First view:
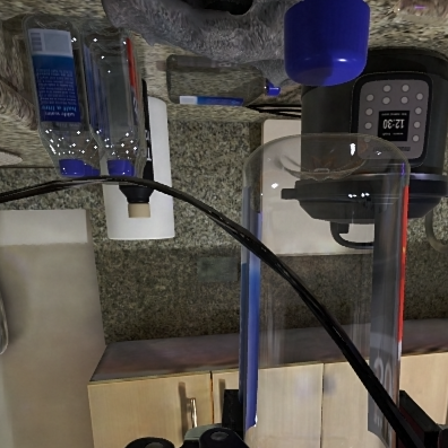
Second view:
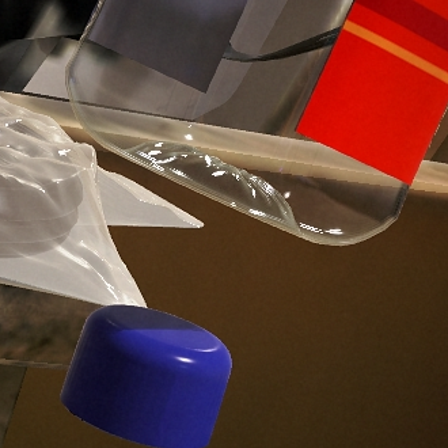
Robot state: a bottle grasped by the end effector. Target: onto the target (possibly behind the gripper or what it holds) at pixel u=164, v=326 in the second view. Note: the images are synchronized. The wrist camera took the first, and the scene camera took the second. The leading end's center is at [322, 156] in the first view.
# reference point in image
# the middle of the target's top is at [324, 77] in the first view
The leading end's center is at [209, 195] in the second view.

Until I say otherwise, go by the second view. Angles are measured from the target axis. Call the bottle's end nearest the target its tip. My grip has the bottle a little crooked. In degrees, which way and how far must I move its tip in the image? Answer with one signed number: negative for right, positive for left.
-6°
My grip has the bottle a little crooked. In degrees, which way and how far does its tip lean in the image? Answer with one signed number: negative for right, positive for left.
6°
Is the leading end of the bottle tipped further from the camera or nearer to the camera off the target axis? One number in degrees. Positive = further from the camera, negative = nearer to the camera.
-11
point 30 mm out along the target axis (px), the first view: [321, 161]
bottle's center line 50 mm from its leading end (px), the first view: [318, 281]
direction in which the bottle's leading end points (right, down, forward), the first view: [0.02, -1.00, -0.06]
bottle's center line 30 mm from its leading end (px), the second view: [272, 55]
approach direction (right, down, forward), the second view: [-0.29, 0.92, 0.24]
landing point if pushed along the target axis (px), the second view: [166, 326]
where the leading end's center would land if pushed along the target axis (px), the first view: [324, 76]
